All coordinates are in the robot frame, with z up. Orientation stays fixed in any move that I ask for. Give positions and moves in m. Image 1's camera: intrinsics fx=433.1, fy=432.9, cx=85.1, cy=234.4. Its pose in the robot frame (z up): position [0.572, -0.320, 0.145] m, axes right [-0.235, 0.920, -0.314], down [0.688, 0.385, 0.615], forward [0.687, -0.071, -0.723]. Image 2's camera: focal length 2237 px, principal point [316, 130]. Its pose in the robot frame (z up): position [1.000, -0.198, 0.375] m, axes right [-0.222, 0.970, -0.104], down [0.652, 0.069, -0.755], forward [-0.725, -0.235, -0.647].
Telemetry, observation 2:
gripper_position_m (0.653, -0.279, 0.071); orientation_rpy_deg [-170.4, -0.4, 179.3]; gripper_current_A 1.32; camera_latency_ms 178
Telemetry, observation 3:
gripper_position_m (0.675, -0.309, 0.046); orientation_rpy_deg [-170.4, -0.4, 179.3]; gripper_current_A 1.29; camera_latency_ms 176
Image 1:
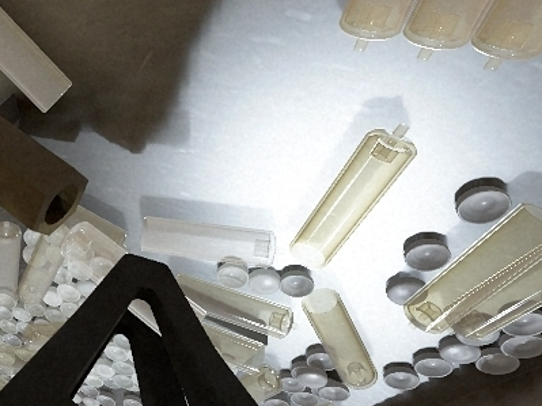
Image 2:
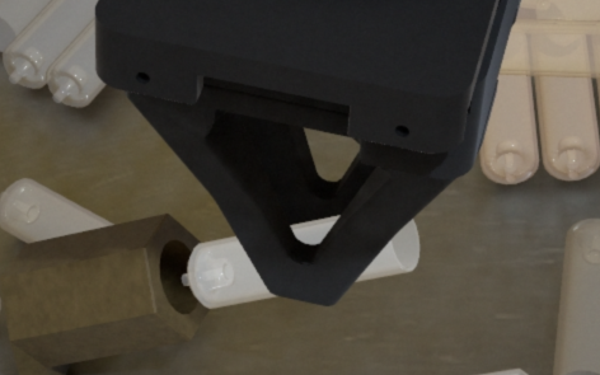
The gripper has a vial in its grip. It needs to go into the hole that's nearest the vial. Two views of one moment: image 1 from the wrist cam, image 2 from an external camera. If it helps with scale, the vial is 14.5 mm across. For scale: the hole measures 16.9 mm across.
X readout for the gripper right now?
0.675 m
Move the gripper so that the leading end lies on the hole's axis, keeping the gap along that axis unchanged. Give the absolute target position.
(0.669, -0.308, 0.043)
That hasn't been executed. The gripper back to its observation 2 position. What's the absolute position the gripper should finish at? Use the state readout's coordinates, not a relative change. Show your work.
Now at (0.675, -0.309, 0.046)
Move by (-0.022, 0.030, 0.025)
x: 0.675 - 0.022 = 0.653
y: -0.309 + 0.030 = -0.279
z: 0.046 + 0.025 = 0.071
Answer: (0.653, -0.279, 0.071)
